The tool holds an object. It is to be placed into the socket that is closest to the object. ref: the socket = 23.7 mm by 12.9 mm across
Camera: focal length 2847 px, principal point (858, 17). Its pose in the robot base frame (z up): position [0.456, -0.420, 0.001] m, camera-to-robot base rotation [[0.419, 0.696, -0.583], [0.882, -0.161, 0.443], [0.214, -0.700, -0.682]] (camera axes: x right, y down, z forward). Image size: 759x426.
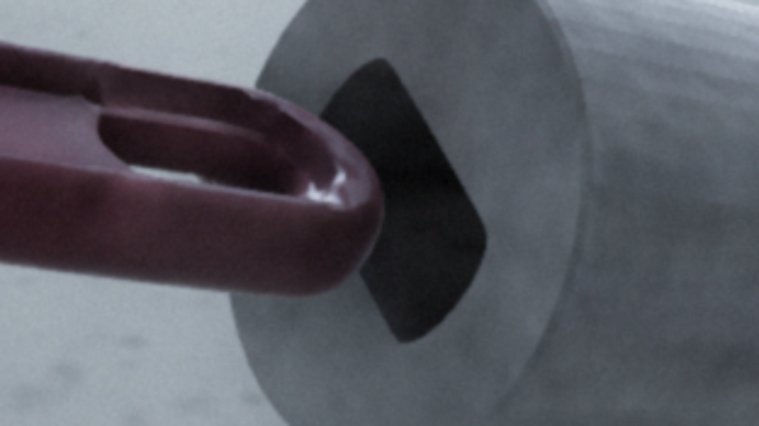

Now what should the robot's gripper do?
Twist the object 8 degrees clockwise, as seen from its tail end. Then guide it straight in.
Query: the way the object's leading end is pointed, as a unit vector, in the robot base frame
[-0.05, 0.87, -0.50]
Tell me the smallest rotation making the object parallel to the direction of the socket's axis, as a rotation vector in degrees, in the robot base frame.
[0, 1, 1]
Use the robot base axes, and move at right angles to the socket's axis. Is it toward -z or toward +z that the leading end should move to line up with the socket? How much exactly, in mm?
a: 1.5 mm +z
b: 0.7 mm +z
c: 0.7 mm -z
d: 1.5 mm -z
a
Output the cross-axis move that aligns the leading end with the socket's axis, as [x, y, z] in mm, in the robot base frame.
[0.1, 0.8, 1.5]
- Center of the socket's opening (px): (392, 197)
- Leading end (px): (357, 207)
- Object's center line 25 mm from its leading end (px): (90, 164)
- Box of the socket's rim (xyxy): [304, 59, 485, 342]
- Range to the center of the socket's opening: 22.8 cm
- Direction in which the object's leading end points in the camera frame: [0.64, 0.17, 0.75]
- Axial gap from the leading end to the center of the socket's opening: 2.3 mm
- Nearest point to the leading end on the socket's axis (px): (369, 194)
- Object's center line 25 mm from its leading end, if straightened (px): (90, 171)
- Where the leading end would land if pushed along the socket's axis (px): (380, 210)
